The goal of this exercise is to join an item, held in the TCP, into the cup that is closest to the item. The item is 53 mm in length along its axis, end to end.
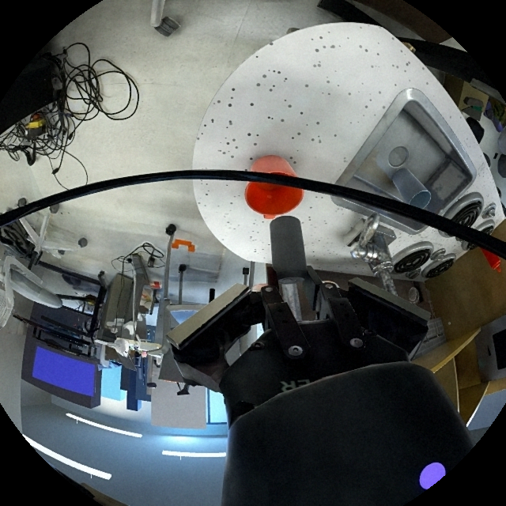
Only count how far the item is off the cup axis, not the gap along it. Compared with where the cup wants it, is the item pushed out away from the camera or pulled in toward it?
Pushed out
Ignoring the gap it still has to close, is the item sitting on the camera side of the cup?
No
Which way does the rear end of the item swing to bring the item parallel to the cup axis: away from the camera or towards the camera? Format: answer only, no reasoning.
towards
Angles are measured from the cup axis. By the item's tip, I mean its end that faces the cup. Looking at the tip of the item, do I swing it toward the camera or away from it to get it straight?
Away
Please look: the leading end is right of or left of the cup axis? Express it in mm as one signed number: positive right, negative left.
4.9
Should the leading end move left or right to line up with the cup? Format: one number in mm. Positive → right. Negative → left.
-4.9
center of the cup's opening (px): (274, 195)
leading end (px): (284, 222)
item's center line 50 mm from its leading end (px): (290, 277)
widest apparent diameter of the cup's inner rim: 56 px
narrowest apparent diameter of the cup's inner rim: 42 px
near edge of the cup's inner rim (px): (270, 172)
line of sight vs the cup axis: 41 degrees
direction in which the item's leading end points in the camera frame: [-0.03, -0.92, 0.38]
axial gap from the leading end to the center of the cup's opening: 28.9 mm
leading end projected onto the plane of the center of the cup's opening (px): (280, 201)
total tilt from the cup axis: 11 degrees
